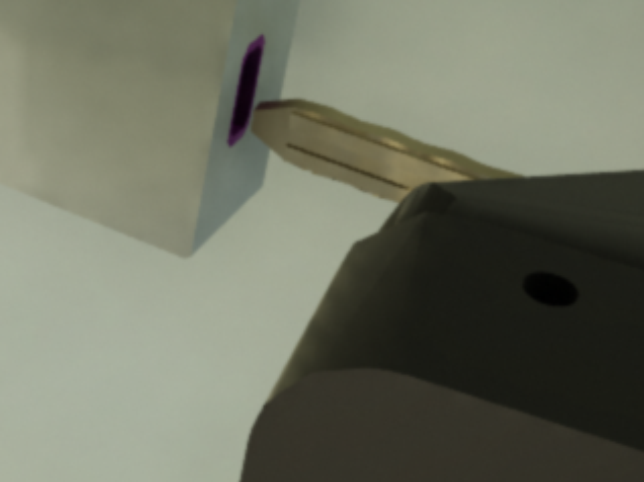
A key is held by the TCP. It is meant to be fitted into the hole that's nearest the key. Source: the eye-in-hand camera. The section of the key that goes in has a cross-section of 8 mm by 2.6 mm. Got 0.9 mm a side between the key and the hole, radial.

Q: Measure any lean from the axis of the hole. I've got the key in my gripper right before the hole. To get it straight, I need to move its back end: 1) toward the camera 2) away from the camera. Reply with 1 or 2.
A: 1
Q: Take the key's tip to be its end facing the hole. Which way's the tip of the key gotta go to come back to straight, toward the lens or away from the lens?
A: Away
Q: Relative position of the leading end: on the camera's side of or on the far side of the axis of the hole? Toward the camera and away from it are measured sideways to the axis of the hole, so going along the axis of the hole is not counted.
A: Far side
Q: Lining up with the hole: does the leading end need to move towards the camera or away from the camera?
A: Towards
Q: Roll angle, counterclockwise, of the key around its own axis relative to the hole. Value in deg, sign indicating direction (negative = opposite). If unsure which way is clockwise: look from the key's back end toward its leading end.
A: +12
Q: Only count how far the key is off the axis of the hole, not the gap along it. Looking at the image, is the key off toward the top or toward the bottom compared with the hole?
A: It's off toward the bottom of the image.
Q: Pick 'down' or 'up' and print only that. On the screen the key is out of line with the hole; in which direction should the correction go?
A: up
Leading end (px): (254,116)
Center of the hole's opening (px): (246,91)
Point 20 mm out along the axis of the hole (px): (426,158)
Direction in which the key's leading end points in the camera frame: [-0.92, -0.34, 0.21]
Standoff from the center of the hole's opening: 1.2 mm
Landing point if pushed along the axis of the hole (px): (244,112)
